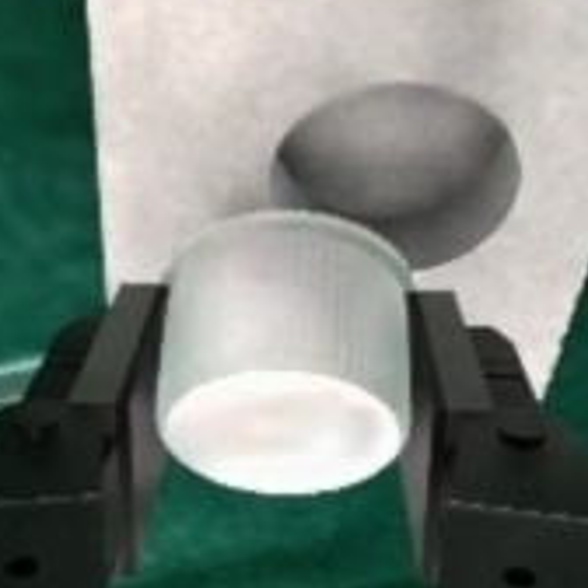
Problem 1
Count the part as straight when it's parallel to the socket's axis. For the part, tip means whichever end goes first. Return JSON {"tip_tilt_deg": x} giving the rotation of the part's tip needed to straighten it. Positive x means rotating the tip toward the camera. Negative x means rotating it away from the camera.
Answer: {"tip_tilt_deg": -6}
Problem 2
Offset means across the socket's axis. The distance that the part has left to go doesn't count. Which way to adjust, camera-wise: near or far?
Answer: Near.
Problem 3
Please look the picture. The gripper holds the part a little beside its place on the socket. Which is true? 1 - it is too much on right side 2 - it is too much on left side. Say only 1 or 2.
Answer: 2
